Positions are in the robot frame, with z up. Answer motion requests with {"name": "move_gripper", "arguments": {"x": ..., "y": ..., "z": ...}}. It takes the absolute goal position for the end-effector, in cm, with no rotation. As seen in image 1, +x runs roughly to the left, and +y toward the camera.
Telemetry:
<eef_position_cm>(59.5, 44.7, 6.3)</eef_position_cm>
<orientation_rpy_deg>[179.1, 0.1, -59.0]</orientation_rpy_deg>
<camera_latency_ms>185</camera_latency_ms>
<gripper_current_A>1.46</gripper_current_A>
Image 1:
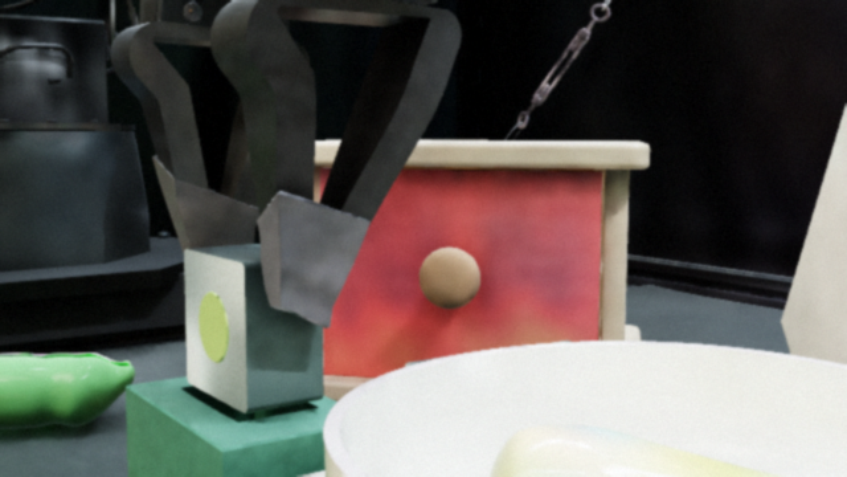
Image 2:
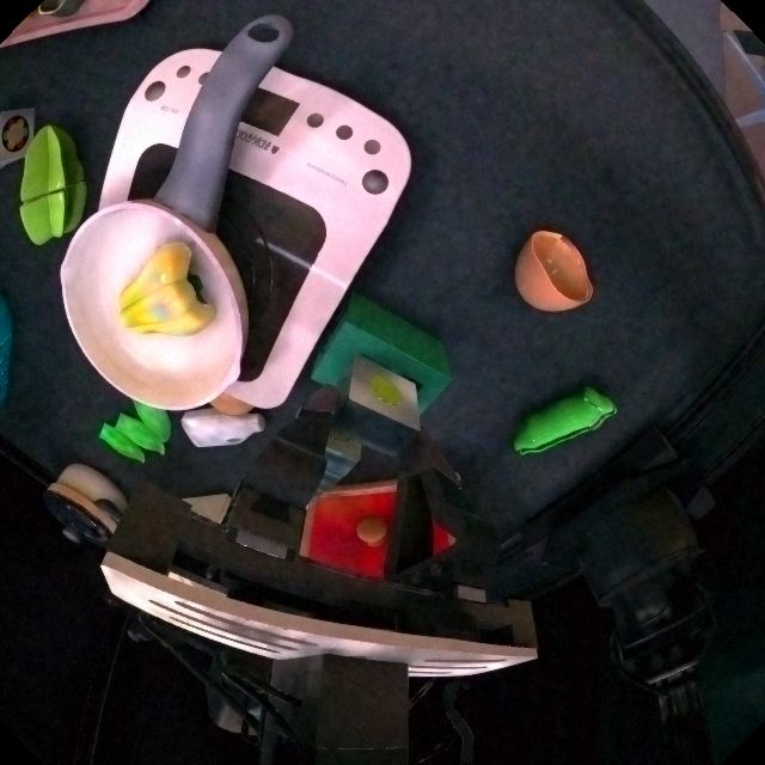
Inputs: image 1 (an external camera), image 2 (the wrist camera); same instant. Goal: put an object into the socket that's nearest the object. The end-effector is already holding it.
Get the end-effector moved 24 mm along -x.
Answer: {"name": "move_gripper", "arguments": {"x": 57.1, "y": 44.7, "z": 6.3}}
